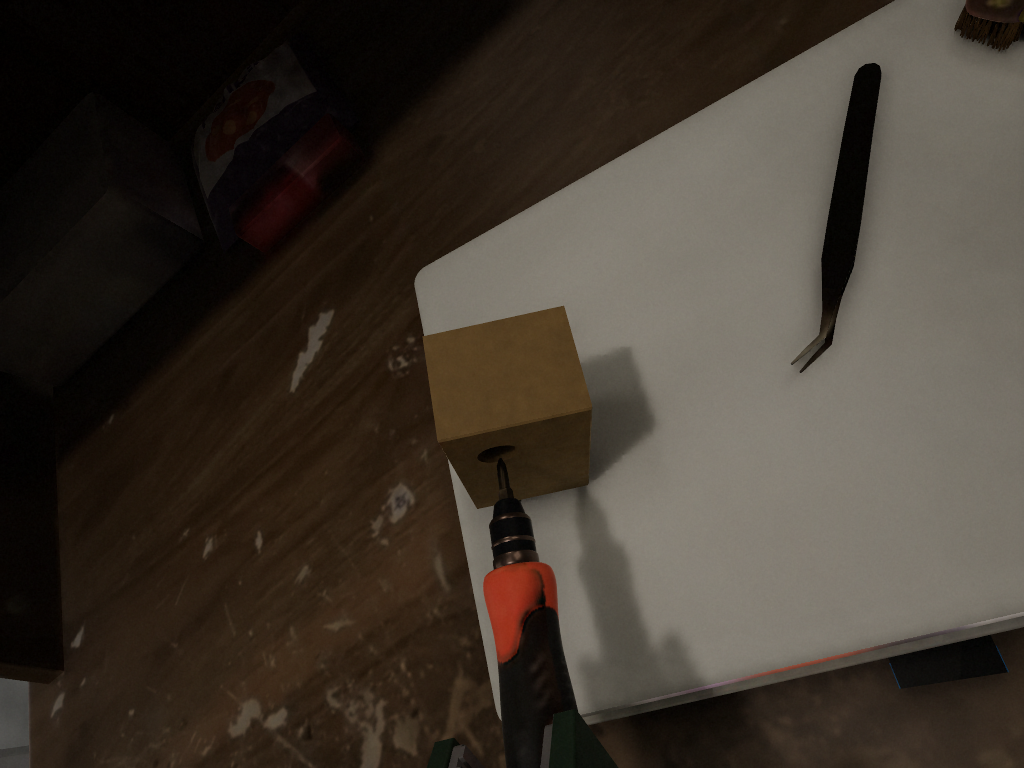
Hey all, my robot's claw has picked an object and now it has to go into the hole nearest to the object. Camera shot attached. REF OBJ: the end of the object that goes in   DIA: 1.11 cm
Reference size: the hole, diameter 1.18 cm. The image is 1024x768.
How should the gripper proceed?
Tilt the object's rear end 2° to the right and 5° away from the viewer, pivoting on its leading end. Then guide it straight in.
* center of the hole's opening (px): (498, 454)
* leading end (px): (500, 458)
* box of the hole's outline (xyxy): [477, 445, 519, 462]
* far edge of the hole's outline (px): (499, 461)
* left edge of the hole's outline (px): (477, 458)
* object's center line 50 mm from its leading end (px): (530, 653)
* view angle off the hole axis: 69°
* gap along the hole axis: 1 mm
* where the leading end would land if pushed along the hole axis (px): (499, 453)
